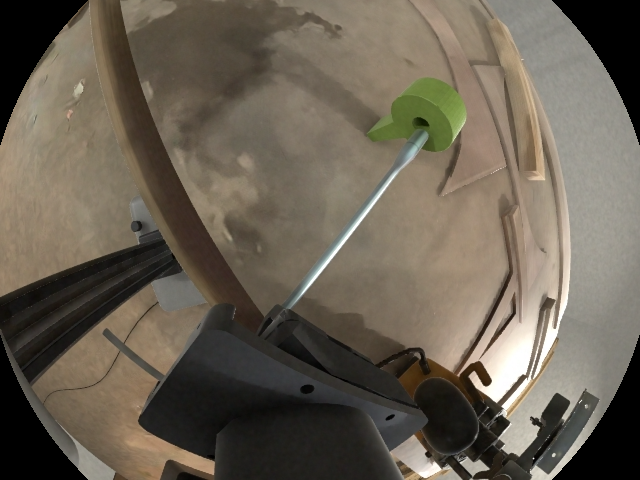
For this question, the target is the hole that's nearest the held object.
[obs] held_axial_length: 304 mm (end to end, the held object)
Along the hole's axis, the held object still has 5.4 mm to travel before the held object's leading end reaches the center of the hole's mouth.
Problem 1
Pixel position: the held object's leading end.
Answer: (421, 134)

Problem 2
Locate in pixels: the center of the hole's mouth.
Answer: (420, 125)

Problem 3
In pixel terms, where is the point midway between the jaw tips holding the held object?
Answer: (278, 315)

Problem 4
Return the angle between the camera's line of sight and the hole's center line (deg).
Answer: 48°

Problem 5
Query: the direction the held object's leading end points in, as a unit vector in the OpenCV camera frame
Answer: [0.63, -0.77, 0.09]

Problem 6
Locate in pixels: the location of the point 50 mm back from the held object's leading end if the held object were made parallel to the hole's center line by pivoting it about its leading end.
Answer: (392, 170)

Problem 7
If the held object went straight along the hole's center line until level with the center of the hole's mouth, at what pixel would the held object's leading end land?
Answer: (424, 131)

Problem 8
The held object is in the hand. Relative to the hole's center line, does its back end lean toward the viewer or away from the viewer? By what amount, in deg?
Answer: Toward, 1°

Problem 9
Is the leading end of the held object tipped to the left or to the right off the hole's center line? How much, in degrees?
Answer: 0°

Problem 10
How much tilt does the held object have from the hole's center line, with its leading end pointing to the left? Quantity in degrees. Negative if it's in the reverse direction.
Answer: 0

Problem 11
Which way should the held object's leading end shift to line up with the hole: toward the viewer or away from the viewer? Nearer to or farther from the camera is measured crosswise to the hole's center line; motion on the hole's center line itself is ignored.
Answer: Toward

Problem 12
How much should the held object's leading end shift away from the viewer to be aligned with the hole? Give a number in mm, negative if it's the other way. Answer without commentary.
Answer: -3.6

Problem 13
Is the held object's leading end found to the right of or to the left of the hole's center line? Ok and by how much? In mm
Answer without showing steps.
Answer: Right, 5.9 mm

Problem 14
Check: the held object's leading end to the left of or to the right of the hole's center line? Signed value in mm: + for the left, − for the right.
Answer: -5.9

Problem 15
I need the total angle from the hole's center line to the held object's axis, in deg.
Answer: 1°
